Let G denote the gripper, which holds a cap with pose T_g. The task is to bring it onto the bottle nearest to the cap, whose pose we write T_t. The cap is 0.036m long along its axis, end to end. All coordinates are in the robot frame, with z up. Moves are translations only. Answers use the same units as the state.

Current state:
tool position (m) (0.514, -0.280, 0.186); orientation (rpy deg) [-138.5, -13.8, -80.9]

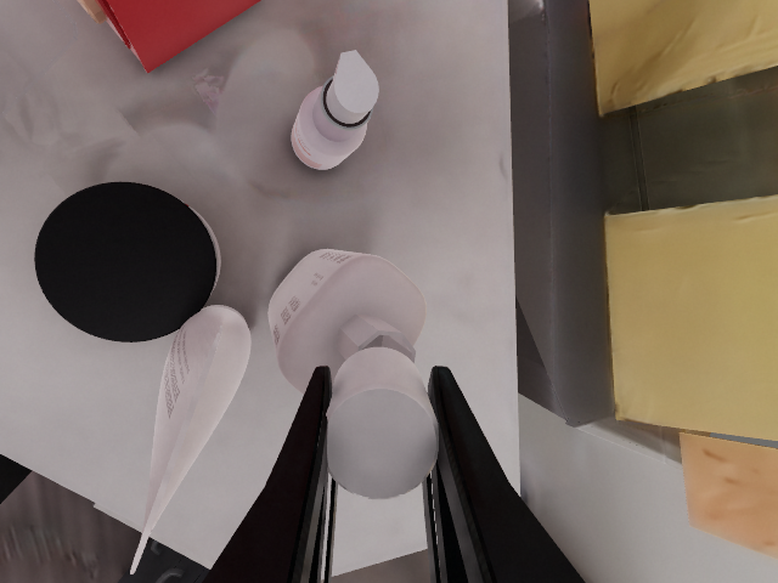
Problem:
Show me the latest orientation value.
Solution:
[-138.5, -13.8, -80.9]
